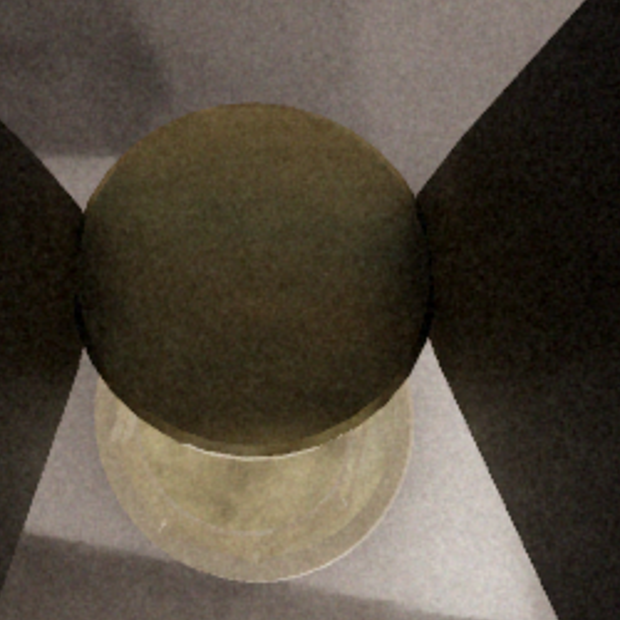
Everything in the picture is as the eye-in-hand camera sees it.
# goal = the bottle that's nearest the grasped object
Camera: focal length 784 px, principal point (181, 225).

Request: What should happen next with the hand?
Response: Swing the grasped object's rear end 3.3 degrees to the left and 8.8 degrees toward the bottom of the picture, pivoting on its leading end. Shift the grasped object 2.0 mm to the left and 15.6 mm toward the bottom of the picture. Then slide it straight on.
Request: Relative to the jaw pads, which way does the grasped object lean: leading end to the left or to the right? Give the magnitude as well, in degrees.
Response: 0.4 degrees left
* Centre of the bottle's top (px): (238, 425)
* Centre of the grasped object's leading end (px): (249, 288)
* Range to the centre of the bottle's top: 9.7 cm
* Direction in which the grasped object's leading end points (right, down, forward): [0.08, 0.32, 0.94]
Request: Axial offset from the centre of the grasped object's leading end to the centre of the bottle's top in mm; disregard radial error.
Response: Hard to tell from nearly end-on: roughly 3 to 14 mm. A side view would settle it.
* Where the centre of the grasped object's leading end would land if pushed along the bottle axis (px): (253, 294)
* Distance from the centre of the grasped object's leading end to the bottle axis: 15.7 mm
